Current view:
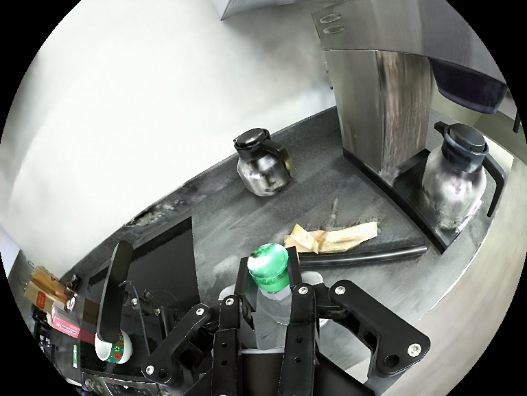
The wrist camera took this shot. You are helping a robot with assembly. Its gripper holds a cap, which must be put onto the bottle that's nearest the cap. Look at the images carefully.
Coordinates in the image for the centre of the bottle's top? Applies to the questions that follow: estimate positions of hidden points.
[272, 281]
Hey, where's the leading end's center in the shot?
[274, 274]
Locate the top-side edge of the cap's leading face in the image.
[275, 258]
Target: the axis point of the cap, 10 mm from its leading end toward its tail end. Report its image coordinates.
[270, 267]
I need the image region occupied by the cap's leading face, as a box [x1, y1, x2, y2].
[255, 258, 294, 292]
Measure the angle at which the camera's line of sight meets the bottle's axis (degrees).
26
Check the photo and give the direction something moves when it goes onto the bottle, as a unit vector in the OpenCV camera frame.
[0.35, 0.66, 0.66]
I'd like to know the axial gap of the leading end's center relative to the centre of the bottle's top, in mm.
8
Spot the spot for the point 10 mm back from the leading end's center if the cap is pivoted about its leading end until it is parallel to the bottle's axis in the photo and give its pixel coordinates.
[270, 269]
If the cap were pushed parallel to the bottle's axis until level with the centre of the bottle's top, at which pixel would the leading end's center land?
[277, 277]
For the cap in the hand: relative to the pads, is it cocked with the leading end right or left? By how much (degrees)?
0 deg
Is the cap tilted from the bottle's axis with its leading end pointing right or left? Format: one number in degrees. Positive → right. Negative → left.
-2
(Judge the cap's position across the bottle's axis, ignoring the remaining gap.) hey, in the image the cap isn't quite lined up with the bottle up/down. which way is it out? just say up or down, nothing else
up
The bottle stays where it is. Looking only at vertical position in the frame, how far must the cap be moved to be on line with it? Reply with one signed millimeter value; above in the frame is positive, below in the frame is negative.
-3 mm
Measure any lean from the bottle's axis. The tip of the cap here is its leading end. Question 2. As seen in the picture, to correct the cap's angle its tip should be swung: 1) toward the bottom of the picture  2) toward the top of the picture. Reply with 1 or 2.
2
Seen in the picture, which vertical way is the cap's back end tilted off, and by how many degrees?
Up, 12°
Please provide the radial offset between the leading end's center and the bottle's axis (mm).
5
